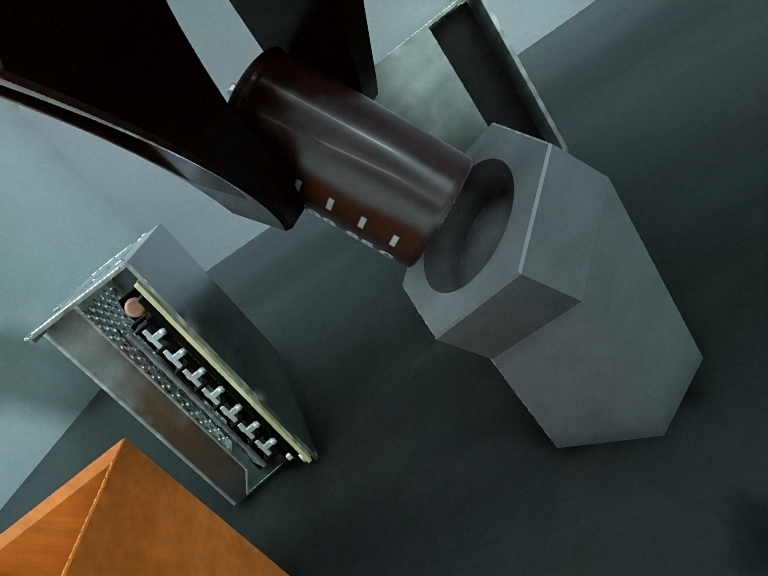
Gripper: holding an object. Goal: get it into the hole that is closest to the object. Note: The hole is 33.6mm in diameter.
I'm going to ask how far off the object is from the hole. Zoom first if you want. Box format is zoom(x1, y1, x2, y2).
zoom(150, 0, 590, 440)
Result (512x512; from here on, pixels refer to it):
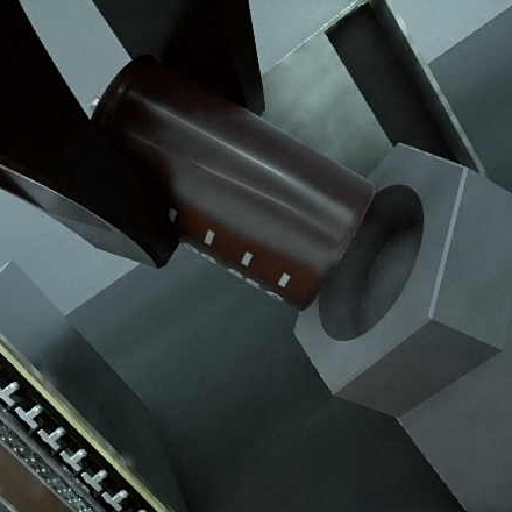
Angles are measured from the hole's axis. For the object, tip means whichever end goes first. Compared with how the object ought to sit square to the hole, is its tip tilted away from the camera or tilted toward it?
Toward it
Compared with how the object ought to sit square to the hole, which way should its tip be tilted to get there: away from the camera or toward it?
Away from the camera
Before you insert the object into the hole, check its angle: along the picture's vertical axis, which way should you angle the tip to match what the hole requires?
Up
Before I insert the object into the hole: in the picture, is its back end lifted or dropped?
Lifted
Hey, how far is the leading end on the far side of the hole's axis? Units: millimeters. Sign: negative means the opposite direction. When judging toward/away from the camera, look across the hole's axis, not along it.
0
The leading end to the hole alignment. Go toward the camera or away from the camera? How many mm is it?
0 mm
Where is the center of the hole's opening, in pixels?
(365,262)
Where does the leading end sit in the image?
(339,251)
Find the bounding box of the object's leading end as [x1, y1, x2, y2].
[303, 186, 378, 313]
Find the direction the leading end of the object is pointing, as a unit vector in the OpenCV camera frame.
[0.87, 0.49, 0.03]
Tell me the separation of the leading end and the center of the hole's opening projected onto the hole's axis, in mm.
6 mm
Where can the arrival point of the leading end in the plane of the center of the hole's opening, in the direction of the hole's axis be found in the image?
(366,263)
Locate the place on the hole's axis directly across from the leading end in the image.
(339,250)
